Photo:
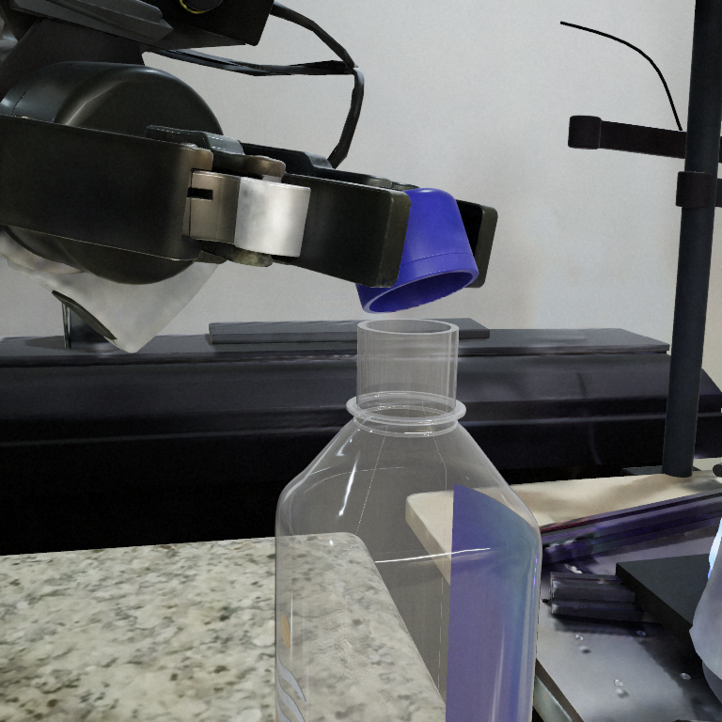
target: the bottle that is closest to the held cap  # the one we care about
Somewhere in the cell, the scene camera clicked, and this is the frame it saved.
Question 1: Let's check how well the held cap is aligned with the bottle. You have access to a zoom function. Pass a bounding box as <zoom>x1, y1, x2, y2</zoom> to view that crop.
<zoom>310, 160, 510, 360</zoom>
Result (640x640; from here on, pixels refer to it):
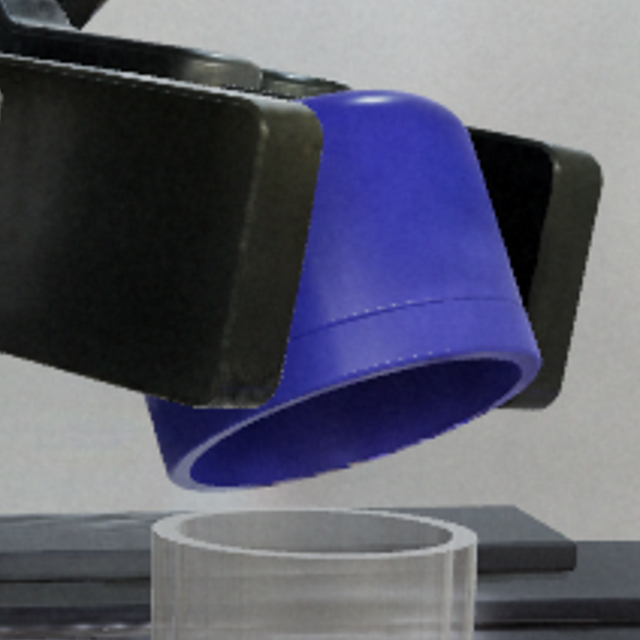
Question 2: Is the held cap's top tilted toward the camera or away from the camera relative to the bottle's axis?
Away
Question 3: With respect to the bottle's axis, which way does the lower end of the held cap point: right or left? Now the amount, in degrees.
18.8° right
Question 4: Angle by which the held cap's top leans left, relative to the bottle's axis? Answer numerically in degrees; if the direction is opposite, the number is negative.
18.8
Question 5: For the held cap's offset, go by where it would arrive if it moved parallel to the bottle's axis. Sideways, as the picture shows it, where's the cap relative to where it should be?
Too far right
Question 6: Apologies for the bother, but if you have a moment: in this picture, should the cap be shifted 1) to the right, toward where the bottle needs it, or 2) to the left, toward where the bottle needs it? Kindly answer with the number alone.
2
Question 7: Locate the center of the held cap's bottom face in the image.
(355, 425)
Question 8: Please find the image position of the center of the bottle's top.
(314, 530)
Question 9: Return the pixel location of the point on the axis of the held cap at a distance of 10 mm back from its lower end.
(317, 306)
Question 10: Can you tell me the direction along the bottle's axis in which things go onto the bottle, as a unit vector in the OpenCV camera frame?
[-0.02, 0.98, 0.20]
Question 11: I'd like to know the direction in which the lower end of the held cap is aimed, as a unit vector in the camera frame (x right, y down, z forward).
[0.28, 0.95, -0.16]
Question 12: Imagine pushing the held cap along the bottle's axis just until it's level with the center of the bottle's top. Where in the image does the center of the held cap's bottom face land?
(351, 532)
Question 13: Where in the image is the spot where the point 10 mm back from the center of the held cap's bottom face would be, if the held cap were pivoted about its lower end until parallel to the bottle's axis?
(360, 295)
